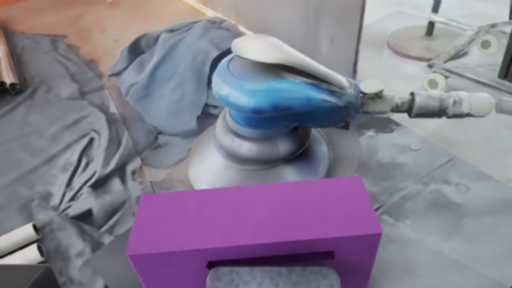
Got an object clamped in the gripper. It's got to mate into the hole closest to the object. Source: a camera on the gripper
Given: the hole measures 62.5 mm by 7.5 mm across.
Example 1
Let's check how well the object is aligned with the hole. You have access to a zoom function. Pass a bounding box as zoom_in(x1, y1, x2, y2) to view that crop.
zoom_in(150, 48, 390, 288)
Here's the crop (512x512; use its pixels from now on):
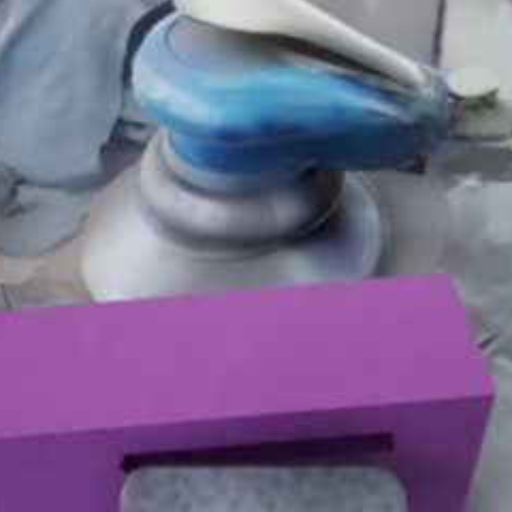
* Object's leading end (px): (261, 462)
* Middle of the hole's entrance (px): (259, 452)
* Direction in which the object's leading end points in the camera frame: [0.01, -0.77, 0.63]
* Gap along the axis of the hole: 2.5 mm
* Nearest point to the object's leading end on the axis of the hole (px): (261, 463)
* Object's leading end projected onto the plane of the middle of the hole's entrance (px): (260, 452)
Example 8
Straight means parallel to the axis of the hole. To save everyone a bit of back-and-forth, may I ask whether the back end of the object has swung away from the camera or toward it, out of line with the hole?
Away
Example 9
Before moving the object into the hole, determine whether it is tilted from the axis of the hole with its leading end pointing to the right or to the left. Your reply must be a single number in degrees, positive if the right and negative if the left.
5
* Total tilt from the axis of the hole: 11°
